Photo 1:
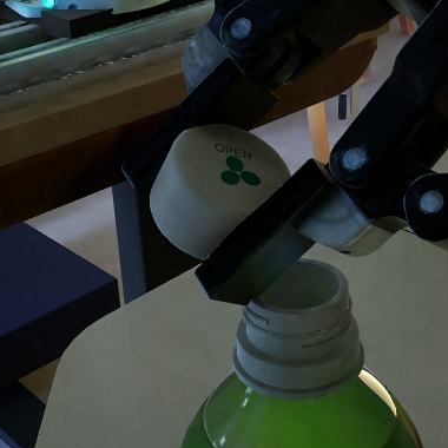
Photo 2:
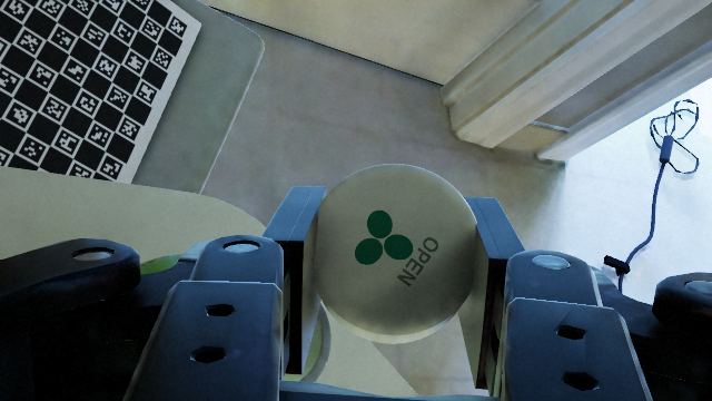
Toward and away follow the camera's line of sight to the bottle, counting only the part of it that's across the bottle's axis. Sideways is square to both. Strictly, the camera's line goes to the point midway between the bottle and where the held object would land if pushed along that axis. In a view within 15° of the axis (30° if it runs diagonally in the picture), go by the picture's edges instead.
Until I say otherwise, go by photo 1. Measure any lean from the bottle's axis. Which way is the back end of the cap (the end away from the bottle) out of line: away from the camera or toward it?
Toward it
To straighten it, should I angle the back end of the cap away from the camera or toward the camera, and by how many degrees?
Away from the camera, 18 degrees
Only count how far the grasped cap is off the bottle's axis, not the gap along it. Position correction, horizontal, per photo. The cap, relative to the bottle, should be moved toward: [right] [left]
Right
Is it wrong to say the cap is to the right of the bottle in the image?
Yes
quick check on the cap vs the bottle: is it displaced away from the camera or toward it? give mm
away from the camera, 5.4 mm
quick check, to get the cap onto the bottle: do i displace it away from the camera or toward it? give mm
toward the camera, 5.4 mm
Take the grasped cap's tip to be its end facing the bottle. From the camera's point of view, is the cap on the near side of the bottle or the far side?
The far side.
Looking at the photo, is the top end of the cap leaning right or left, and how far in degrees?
Right, 24°
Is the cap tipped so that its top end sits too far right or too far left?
right
